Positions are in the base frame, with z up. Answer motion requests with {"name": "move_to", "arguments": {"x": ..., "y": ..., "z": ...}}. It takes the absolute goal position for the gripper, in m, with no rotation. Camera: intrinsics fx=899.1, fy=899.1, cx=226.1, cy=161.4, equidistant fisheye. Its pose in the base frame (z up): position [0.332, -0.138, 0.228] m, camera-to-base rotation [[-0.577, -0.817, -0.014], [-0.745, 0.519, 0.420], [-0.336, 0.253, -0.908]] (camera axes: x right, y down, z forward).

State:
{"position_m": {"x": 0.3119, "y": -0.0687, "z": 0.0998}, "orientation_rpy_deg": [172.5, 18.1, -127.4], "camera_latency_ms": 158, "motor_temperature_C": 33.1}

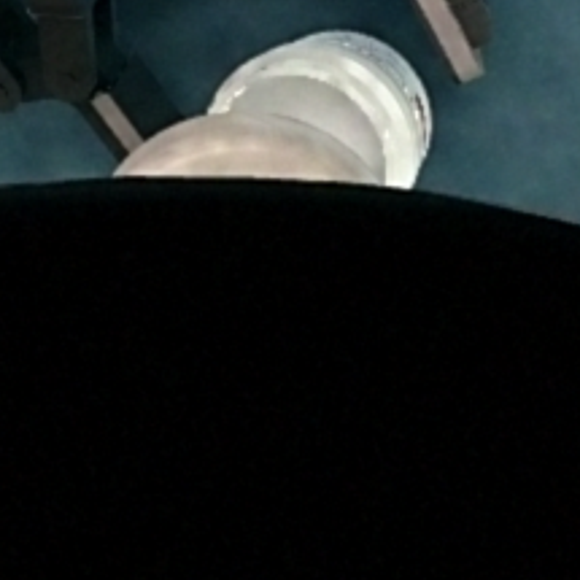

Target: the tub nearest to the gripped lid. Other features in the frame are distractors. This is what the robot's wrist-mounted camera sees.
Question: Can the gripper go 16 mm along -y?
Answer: {"name": "move_to", "arguments": {"x": 0.3119, "y": -0.0847, "z": 0.0998}}

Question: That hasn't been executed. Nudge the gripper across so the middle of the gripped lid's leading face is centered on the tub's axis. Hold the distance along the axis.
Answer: {"name": "move_to", "arguments": {"x": 0.3183, "y": -0.0709, "z": 0.0998}}
